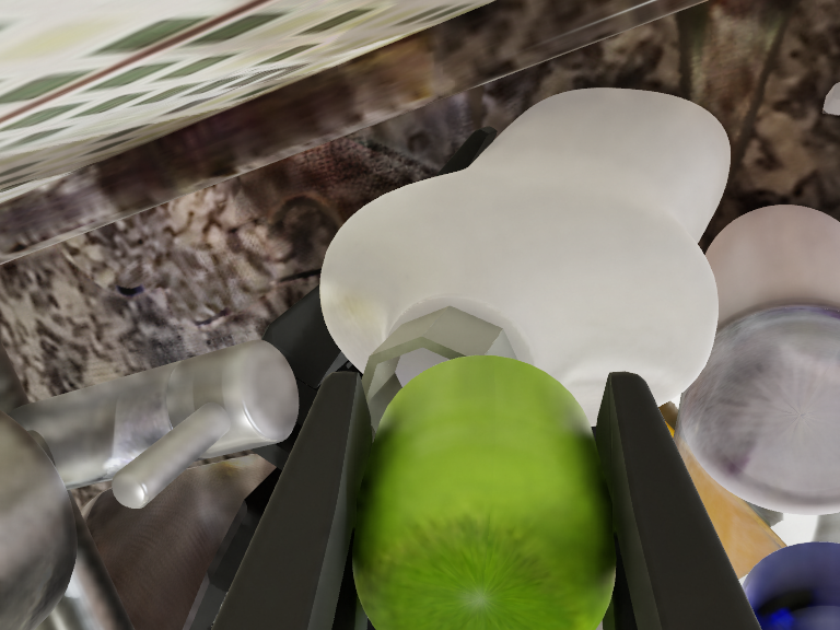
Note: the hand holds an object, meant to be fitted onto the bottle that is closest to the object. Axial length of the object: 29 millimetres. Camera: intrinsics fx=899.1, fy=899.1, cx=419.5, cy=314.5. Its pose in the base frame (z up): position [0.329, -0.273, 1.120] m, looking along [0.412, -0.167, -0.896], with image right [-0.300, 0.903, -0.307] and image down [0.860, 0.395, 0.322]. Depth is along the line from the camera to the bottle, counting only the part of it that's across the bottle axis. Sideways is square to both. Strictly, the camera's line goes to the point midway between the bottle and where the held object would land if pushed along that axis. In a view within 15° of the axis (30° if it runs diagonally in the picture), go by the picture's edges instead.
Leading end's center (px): [484, 457]
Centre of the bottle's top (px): [427, 412]
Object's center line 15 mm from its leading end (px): [483, 519]
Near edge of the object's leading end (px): [538, 365]
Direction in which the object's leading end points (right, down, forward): [0.07, -0.27, 0.96]
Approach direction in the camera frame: [0.31, -0.32, 0.90]
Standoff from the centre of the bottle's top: 9.5 mm
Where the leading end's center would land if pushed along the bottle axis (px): [502, 423]
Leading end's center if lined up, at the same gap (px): [404, 445]
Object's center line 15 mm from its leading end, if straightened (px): [448, 524]

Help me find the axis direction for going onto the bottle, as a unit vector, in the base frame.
[0.00, 0.00, -1.00]

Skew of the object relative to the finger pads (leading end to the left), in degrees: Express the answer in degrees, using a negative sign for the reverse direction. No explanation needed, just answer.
0

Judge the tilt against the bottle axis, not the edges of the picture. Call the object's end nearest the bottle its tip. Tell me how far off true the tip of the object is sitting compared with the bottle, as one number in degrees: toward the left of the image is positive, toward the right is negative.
10°

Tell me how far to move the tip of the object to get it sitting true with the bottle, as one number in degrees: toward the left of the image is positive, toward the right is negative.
-10°

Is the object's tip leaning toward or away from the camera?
It's leaning away from the camera.

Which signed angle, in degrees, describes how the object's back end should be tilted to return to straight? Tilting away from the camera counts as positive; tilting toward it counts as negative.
+10°

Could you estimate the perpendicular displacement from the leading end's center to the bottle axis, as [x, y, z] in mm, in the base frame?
[3.1, -9.5, 0.0]

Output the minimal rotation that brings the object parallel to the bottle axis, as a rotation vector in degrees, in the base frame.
[12, 8, 0]

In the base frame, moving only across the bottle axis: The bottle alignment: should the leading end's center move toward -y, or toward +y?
-y

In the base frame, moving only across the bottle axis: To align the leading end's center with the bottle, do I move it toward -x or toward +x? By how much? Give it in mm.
3.1 mm +x

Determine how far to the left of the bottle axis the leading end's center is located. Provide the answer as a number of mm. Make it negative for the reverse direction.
-8.9

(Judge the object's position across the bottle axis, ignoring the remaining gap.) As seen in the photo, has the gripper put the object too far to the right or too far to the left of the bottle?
It has put it too far to the right.
